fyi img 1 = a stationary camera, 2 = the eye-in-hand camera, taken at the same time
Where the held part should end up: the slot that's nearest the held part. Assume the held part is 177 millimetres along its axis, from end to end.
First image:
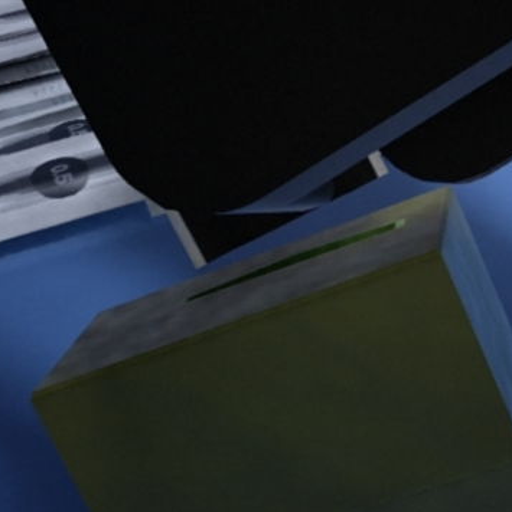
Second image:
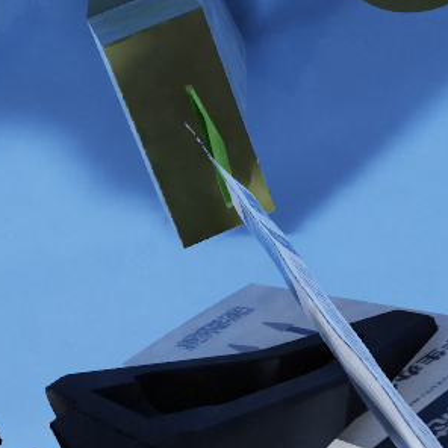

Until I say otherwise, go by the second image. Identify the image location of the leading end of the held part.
(217, 167)
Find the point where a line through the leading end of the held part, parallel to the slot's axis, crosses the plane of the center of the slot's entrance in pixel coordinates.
(212, 160)
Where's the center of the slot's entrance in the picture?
(215, 145)
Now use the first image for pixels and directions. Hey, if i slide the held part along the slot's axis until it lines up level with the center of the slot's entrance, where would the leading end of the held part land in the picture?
(310, 257)
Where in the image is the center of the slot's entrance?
(290, 260)
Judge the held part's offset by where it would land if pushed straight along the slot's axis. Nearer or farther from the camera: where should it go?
farther
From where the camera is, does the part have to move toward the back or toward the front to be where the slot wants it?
back
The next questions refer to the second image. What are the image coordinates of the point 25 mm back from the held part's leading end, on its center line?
(243, 202)
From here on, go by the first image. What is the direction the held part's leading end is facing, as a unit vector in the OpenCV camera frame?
[0.43, 0.88, 0.22]
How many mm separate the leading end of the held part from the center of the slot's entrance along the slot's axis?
5.1 mm
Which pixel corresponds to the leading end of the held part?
(292, 220)
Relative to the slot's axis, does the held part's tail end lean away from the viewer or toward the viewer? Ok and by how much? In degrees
Away, 1°
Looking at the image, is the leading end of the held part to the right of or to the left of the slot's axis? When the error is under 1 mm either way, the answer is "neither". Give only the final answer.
Right
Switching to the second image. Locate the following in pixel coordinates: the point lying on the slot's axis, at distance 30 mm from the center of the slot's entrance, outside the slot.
(248, 192)
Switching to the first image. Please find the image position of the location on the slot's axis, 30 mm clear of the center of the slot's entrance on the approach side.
(185, 34)
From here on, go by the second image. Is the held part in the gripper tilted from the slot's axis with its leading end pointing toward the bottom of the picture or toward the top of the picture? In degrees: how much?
Down, 3°
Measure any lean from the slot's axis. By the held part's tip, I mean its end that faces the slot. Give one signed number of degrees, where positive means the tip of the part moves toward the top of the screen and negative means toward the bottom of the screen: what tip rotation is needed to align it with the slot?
3
